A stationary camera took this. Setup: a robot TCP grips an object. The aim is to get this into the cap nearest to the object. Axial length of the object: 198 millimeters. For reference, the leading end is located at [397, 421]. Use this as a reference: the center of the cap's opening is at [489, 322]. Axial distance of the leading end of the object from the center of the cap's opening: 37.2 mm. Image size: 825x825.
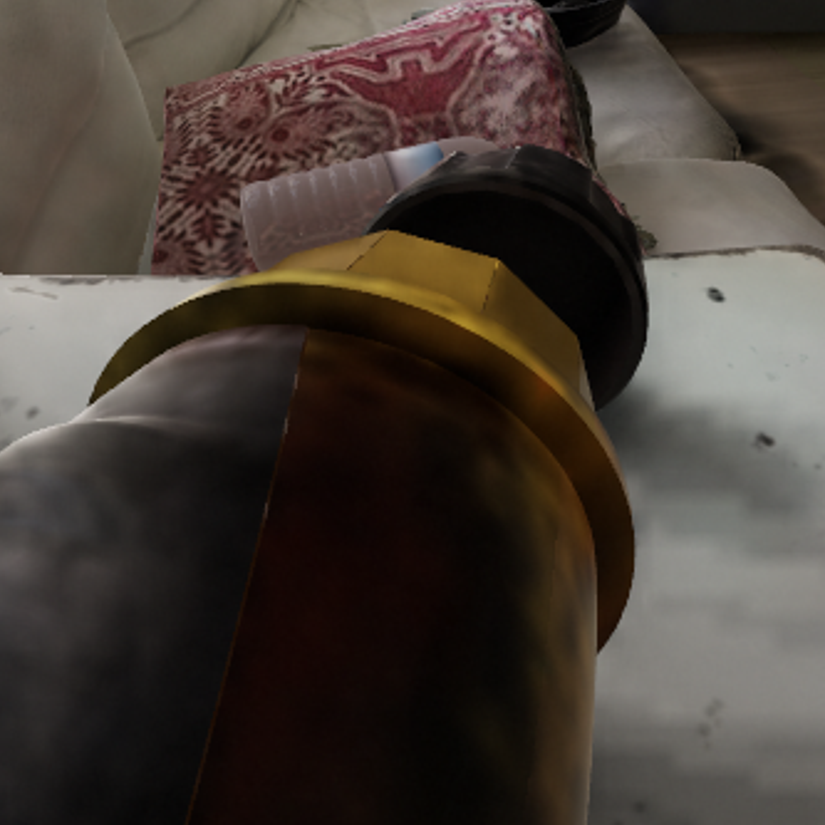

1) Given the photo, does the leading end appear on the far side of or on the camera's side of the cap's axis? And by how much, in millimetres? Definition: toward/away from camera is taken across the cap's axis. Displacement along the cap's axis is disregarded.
8.1 mm to the camera's side

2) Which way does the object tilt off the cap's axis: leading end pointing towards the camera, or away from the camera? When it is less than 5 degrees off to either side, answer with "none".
away

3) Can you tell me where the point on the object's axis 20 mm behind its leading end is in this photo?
[349, 521]

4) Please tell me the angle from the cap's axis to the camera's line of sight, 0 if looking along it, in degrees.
35.7

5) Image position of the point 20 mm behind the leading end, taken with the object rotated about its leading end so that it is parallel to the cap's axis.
[326, 548]

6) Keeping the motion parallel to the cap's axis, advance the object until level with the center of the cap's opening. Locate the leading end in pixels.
[475, 271]
